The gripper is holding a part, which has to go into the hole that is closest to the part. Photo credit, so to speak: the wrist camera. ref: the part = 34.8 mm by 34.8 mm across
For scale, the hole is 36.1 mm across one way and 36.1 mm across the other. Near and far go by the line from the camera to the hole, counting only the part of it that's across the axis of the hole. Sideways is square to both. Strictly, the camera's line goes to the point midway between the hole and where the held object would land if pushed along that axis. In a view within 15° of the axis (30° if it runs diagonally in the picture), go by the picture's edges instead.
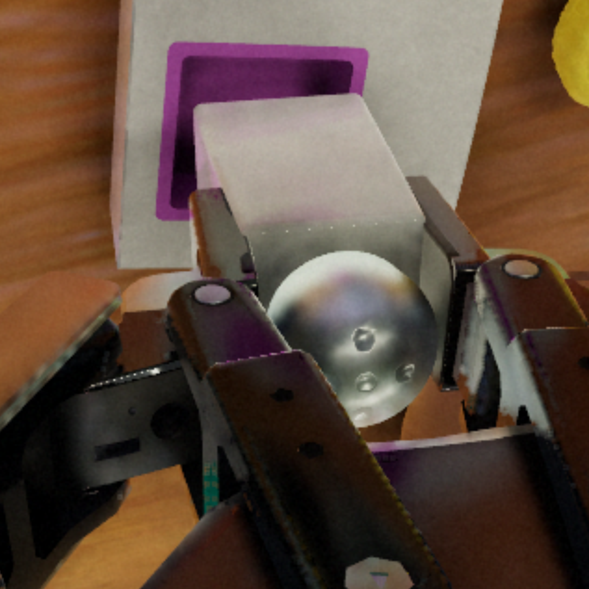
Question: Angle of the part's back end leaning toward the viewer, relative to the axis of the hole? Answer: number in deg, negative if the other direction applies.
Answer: 10
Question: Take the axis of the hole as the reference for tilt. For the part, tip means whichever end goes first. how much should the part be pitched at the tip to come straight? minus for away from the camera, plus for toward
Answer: +10°
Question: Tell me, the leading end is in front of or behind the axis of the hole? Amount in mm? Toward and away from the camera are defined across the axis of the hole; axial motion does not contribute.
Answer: Behind, 6.4 mm
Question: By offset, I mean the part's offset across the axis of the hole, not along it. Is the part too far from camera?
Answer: Yes
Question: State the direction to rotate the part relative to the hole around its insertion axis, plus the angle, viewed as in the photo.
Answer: clockwise, 7°
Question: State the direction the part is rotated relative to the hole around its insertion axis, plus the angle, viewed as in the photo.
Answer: counterclockwise, 7°
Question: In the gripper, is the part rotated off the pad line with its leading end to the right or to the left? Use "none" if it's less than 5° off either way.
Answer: none
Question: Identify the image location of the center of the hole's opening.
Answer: [260, 136]
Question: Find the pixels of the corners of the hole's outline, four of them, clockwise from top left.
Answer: [182, 55], [354, 60], [328, 209], [169, 209]
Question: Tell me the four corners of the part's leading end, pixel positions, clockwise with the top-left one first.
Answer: [192, 103], [361, 91], [359, 246], [200, 259]
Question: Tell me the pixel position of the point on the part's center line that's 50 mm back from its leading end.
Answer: [327, 287]
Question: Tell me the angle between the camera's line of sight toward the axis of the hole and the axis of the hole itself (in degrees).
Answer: 30°
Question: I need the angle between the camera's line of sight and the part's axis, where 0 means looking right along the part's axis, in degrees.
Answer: 23°
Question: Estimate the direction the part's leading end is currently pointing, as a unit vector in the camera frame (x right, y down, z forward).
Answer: [-0.01, -0.36, 0.93]
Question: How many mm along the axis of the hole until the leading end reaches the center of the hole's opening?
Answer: 7.6 mm
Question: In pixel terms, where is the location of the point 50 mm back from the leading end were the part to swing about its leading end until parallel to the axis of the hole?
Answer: [340, 328]
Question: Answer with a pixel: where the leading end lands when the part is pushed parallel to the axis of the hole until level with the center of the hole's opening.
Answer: [272, 159]
